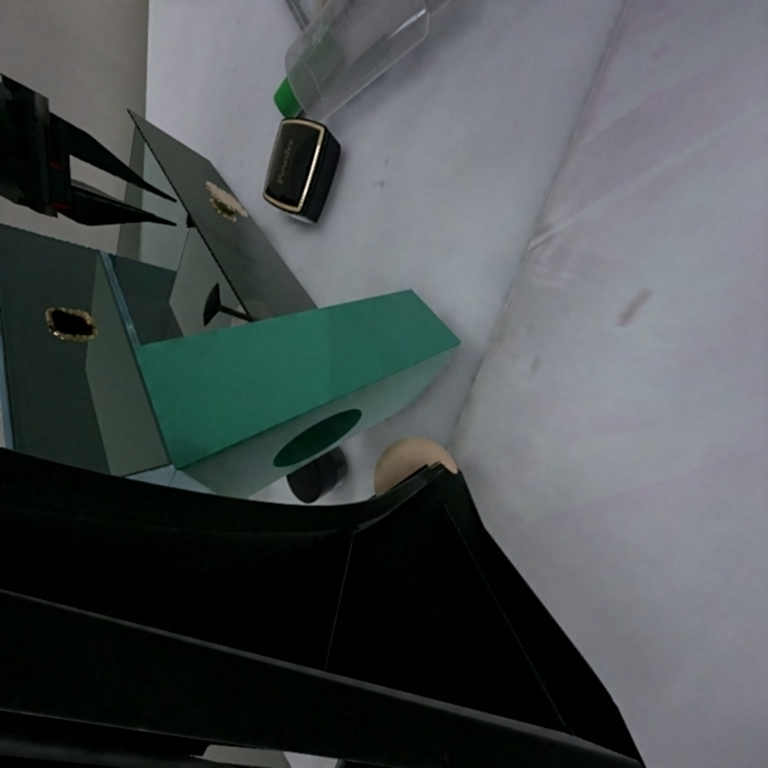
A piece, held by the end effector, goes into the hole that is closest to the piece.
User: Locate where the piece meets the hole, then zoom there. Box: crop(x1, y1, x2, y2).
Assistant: crop(220, 300, 480, 560)
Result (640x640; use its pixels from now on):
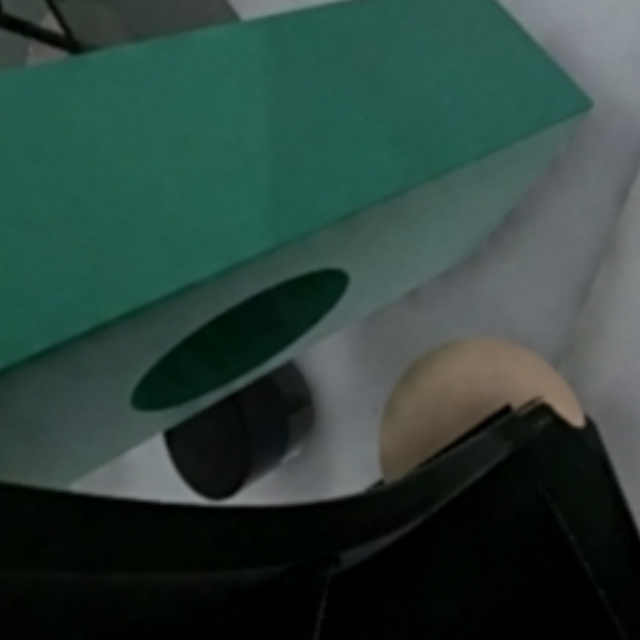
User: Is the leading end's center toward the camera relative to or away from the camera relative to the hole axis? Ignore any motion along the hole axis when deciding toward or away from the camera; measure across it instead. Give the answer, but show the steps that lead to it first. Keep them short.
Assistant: Leading end at [424, 354], hole at [250, 340]
Gap along the axis ≈ 19.8 mm
Pushed straight in, it lands at [370, 276]
Its miss has a component of 12.5 px away from the camera
Scale that way ≈ 1.29 px/mm
Offset = 12.5 / 1.29 = 9.7 mm
Answer: away
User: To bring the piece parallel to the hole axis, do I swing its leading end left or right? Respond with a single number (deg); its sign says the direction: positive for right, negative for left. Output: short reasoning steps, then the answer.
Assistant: Leading end at [424, 354]
10 mm back along its center line: [452, 397]
If it were straight, that would be at [453, 396]
The difference has a component of 1.7 px left
At about 5.05 px/mm, that's 1.7 / 5.05 = 0.3 mm
Its back end leans asin(0.3 / 10) = 2° that way, so its leading end points right
Answer: -2
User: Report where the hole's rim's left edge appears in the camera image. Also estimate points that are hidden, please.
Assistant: [141, 411]
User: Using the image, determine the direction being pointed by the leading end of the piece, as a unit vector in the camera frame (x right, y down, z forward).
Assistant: [-0.54, -0.78, 0.30]
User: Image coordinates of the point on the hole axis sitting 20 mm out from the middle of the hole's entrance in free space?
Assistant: [305, 434]
